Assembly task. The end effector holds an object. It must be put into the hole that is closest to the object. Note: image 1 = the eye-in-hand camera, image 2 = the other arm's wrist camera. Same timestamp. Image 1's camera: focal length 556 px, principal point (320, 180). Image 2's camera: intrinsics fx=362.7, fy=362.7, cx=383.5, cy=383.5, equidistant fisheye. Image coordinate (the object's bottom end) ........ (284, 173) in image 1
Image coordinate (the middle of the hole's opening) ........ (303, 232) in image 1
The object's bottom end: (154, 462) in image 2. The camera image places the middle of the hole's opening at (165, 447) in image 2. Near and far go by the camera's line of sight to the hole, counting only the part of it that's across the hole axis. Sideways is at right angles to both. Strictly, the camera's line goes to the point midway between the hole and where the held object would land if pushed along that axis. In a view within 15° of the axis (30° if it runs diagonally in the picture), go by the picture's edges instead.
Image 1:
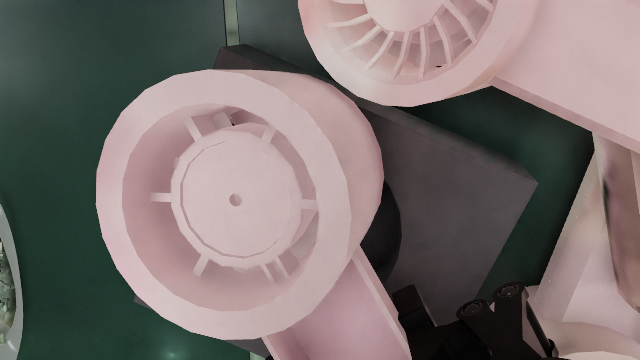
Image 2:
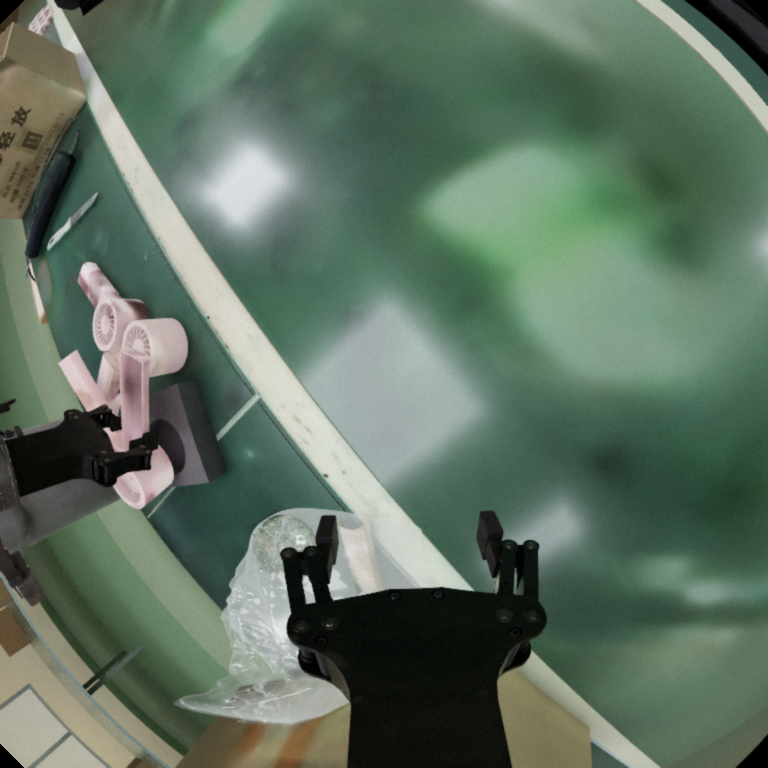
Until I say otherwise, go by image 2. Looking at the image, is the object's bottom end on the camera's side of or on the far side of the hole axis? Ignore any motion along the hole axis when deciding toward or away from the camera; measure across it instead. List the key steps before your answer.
Image 2: leading end at (154, 462), hole at (165, 447)
Image 1: leading end at (284, 173), hole at (303, 232)
Let g be the gap along the axis, d the offset away from image 2's camera, and s the offset downward in image 2
s ≈ 10.1 mm
In image 2 it looks 18.6 mm out along the axis: 0.79 g + 0.61 d - 0.01 s = 18.6
In image 1 it looks -14.2 mm out along the axis: 0.38 g - 0.92 d + 0.08 s = -14.2
Solving: g = 8.4 mm, d = 19.8 mm
Final answer: Far side

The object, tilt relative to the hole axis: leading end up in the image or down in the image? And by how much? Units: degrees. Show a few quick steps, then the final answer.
Leading end at (154, 462)
30 mm back along its center line: (136, 475)
If it were straight, that would be at (134, 471)
The difference has a component of 4.6 px down in the image
At about 0.96 px/mm, that's 4.6 / 0.96 = 4.8 mm
Its tail end leans asin(4.8 / 30) = 9° that way, so its leading end points up in the image
Final answer: 9° up
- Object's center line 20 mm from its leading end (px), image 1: (261, 186)
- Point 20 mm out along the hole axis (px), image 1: (293, 256)
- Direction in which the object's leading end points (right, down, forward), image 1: [0.26, -0.18, 0.95]
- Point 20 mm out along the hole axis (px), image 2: (152, 453)
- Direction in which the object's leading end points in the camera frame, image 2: [0.21, -0.31, 0.93]
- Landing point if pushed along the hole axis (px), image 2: (159, 460)
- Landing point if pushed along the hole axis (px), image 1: (289, 166)
